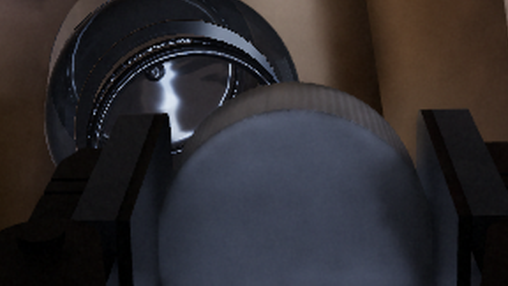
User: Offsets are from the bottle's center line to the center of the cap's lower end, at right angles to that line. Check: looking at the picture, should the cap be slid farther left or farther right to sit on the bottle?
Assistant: Farther left

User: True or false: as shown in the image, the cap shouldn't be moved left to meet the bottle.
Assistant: False

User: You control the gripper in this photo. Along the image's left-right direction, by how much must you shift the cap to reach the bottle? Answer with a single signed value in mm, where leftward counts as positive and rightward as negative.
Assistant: +13.1 mm

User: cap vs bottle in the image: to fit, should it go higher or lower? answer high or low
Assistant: high

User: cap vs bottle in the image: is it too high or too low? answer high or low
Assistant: low

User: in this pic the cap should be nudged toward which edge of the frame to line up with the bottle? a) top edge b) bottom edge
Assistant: a

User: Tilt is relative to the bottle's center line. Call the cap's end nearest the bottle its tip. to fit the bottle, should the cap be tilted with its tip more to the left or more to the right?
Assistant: left

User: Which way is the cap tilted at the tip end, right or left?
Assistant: Right

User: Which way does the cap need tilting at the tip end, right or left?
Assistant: Left
